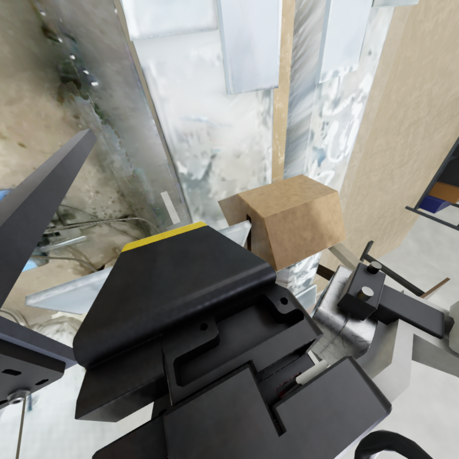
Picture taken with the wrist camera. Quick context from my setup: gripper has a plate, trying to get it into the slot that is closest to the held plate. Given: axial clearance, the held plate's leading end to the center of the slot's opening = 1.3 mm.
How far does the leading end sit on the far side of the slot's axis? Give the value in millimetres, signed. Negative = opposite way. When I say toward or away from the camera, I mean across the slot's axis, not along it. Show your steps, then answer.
Leading end at [245, 236], slot at [249, 238]
Gap along the axis ≈ 1.3 mm
Pushed straight in, it lands at [246, 236]
Its miss has a component of 1.2 px to the far side
Scale that way ≈ 0.46 px/mm
Offset = 1.2 / 0.46 = 2.6 mm
Final answer: 2.6
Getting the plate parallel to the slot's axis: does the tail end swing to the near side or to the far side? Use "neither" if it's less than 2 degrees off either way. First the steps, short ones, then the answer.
If it were straight, the plate would be seen about 70° from end-on
It's seen about 70° from end-on
Its tail end leans 70 - 70 = 0°
Final answer: neither
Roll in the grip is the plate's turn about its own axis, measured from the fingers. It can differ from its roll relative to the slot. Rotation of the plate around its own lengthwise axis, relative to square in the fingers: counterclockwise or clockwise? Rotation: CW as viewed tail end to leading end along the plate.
Clockwise
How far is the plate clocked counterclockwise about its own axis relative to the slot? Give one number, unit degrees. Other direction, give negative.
-22
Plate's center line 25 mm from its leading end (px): [215, 248]
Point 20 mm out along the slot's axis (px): [224, 247]
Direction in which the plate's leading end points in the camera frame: [0.91, -0.32, 0.28]
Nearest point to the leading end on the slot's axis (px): [247, 239]
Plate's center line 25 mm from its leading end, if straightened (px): [215, 248]
